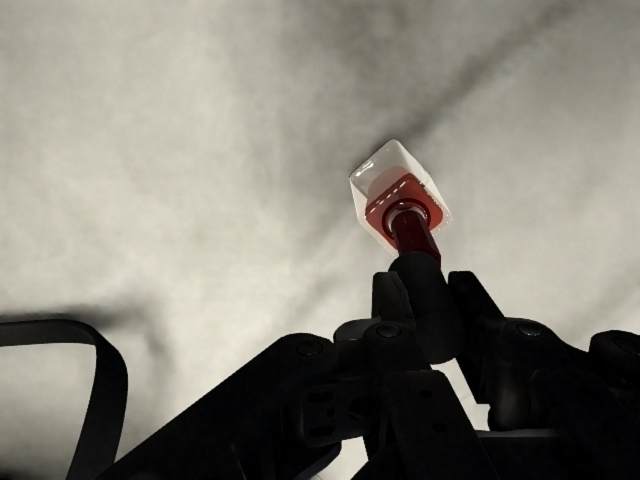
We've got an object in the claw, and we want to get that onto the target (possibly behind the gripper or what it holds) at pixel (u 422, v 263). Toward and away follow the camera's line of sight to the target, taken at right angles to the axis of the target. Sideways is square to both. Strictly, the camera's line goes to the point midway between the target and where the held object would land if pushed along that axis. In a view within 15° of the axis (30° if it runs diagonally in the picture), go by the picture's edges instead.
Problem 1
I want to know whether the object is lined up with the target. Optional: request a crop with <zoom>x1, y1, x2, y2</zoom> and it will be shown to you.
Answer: <zoom>360, 200, 510, 350</zoom>
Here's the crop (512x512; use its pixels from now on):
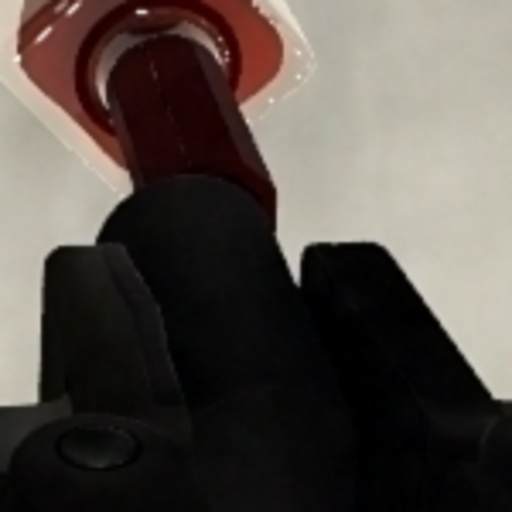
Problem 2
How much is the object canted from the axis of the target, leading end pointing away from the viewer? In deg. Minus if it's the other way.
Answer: 1
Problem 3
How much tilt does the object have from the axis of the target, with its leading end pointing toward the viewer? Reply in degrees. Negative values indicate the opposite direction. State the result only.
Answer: -1
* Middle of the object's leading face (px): (183, 253)
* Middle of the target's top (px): (213, 217)
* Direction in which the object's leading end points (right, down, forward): [-0.02, -0.45, 0.89]
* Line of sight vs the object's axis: 32 degrees
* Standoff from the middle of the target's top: 4.3 mm
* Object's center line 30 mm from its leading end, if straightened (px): (250, 448)
